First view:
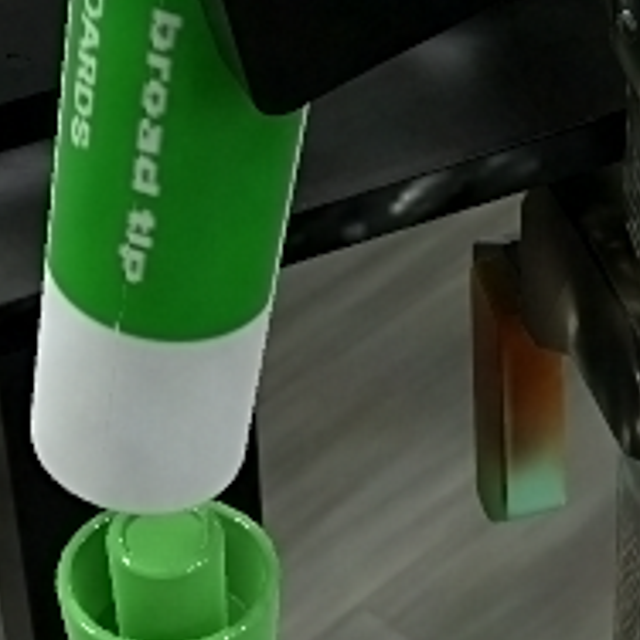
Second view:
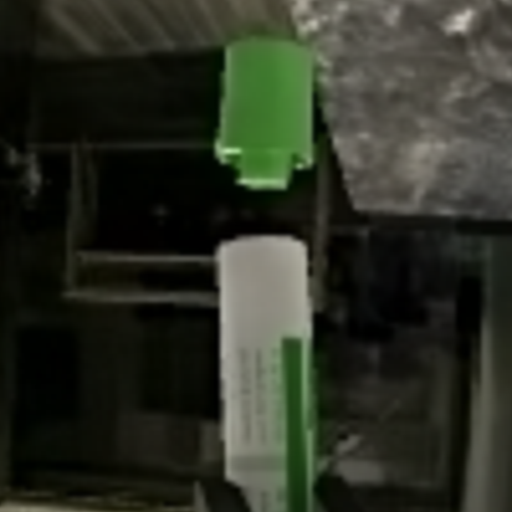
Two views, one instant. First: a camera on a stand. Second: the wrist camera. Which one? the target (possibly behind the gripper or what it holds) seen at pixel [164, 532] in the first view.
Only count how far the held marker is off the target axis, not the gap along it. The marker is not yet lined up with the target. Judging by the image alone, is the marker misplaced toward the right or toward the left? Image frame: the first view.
Toward the left
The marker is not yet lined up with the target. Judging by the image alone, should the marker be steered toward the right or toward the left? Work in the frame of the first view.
Toward the right
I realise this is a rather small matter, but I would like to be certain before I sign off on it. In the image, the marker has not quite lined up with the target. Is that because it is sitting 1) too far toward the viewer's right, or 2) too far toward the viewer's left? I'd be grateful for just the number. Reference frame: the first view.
2
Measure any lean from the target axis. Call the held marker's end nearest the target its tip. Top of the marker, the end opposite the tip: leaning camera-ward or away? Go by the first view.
Camera-ward
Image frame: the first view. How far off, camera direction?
1.2 mm too close to the camera.
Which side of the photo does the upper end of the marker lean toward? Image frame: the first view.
The right.
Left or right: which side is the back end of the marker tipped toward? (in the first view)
Right
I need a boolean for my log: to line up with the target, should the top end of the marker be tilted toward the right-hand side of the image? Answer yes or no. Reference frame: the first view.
no
